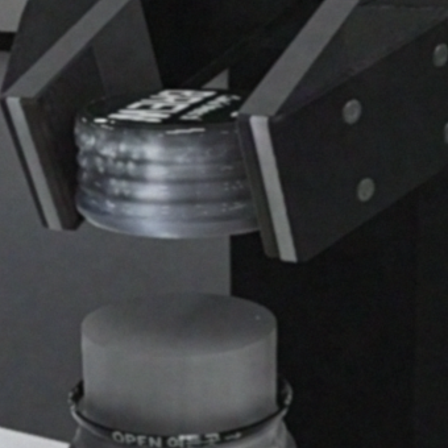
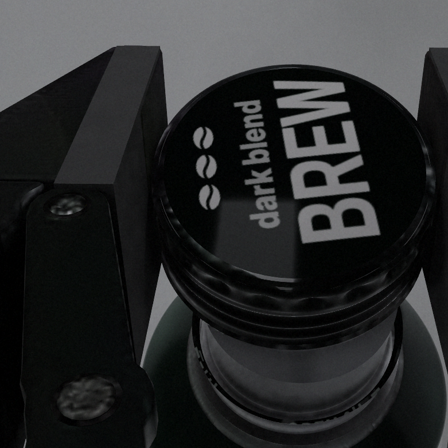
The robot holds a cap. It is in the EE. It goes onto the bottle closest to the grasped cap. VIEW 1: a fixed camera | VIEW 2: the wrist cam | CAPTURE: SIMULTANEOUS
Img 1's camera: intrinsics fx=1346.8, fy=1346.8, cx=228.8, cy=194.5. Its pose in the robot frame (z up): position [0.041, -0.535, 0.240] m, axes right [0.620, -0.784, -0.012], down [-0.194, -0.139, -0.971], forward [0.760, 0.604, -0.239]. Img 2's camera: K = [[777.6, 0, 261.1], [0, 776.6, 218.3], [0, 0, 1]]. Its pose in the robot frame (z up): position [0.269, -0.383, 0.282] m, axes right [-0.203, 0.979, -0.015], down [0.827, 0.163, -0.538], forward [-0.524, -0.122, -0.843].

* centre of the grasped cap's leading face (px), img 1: (189, 209)
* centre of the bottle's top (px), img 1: (178, 322)
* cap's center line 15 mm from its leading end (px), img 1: (187, 122)
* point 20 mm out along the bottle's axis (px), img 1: (176, 210)
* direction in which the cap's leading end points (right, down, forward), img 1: [0.02, 0.97, 0.25]
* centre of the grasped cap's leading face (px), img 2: (291, 235)
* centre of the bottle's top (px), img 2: (299, 288)
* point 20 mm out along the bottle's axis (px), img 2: (302, 226)
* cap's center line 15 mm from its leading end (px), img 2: (293, 175)
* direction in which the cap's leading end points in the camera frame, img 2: [0.02, 0.55, 0.84]
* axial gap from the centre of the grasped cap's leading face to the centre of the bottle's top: 20.0 mm
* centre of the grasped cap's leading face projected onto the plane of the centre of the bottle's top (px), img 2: (289, 297)
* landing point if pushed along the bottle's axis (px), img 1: (192, 321)
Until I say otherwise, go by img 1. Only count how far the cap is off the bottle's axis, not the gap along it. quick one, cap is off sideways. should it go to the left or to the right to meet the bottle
to the left
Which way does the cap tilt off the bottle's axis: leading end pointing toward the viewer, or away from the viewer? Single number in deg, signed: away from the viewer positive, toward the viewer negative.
1
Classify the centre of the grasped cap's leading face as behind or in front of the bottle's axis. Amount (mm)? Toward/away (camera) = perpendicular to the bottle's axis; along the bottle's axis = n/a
behind, 0.5 mm
